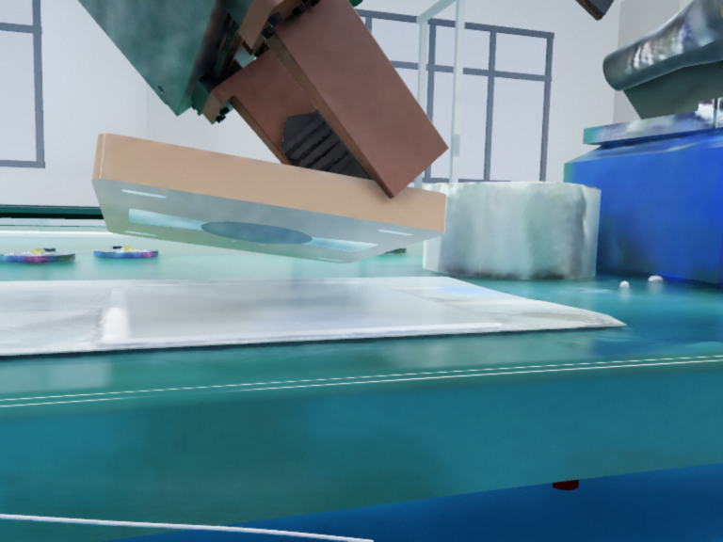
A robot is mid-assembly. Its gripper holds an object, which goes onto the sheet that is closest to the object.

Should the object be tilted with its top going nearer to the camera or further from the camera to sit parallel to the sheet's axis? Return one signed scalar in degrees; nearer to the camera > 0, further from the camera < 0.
12
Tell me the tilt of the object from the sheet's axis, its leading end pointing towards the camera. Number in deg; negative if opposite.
12
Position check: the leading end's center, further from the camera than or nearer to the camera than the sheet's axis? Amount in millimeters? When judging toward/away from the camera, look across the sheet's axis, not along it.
Unclear from this view: somewhere between 1.0 mm nearer and 11.0 mm further. I'd look again from closer, or from another side.
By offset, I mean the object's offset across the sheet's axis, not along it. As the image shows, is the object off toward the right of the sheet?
No
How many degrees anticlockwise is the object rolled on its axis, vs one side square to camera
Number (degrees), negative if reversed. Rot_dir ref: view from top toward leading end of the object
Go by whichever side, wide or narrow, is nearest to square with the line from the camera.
9
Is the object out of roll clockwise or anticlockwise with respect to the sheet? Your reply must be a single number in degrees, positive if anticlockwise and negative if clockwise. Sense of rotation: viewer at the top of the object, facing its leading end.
-1
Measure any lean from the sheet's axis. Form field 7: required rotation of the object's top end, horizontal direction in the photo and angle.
Left, 5°
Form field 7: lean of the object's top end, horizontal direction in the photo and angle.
Right, 5°
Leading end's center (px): (255, 232)
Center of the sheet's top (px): (267, 298)
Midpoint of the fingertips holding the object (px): (384, 187)
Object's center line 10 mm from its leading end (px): (258, 206)
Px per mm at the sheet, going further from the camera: 0.4
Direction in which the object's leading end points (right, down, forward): [-0.08, 0.99, -0.13]
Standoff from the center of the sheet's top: 24.0 mm
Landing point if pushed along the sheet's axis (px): (254, 296)
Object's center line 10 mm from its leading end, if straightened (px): (255, 205)
